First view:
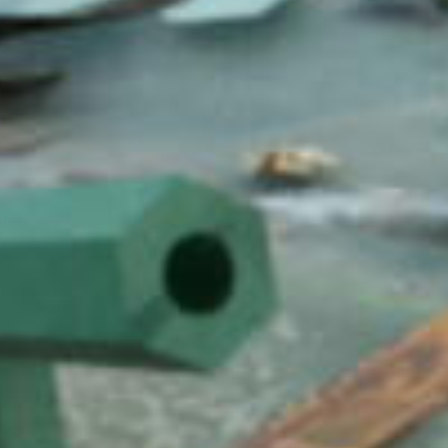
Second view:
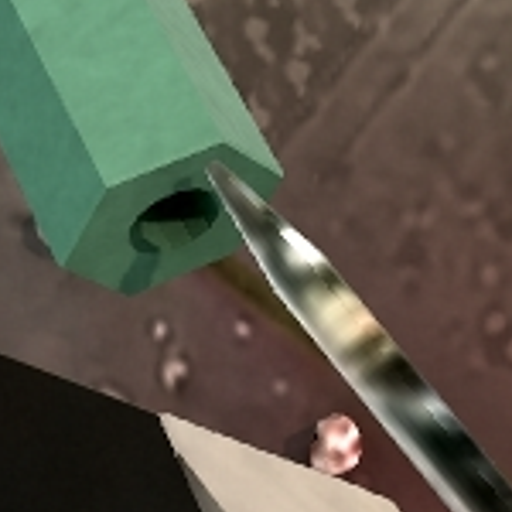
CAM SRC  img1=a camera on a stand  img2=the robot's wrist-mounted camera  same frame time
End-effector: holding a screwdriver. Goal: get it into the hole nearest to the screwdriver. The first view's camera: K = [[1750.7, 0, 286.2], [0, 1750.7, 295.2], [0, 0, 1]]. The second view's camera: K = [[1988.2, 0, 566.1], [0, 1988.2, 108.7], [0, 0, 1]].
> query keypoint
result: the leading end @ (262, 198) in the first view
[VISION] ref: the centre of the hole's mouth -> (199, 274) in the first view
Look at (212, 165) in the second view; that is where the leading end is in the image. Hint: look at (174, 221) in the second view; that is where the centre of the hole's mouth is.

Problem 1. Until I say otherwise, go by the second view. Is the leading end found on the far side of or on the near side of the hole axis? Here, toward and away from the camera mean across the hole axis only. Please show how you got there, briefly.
The second view: leading end at (212, 165), hole at (174, 221)
The first view: leading end at (262, 198), hole at (199, 274)
Let g be the gap along the axis, d the offset away from the second view's camera, and s the offset to the right in the second view
s ≈ 5.5 mm
In the second view it looks -3.0 mm out along the axis: 0.85 g + 0.52 d - 0.01 s = -3.0
In the first view it looks -8.4 mm across the axis (down is positive): 0.99 d + 0.17 s = -8.4
Solving: g = 2.3 mm, d = -9.4 mm
Answer: Near side
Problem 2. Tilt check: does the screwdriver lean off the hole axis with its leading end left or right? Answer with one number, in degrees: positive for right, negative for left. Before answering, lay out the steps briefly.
Leading end at (212, 165)
30 mm back along its center line: (409, 408)
If it were straight, that would be at (356, 429)
The difference has a component of 57.4 px right
At about 11.85 px/mm, that's 57.4 / 11.85 = 4.8 mm
Its tail end leans asin(4.8 / 30) = 9° that way, so its leading end points left
Answer: -9
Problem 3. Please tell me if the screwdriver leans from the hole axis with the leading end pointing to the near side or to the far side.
Near side
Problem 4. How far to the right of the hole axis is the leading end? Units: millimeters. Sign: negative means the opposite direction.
+5.5
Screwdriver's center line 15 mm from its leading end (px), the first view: (354, 210)
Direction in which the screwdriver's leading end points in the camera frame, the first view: [-0.67, -0.12, 0.73]
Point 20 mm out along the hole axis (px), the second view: (262, 387)
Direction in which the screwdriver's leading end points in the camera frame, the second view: [-0.63, -0.69, 0.36]
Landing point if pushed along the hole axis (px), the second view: (201, 146)
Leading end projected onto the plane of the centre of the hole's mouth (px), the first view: (251, 199)
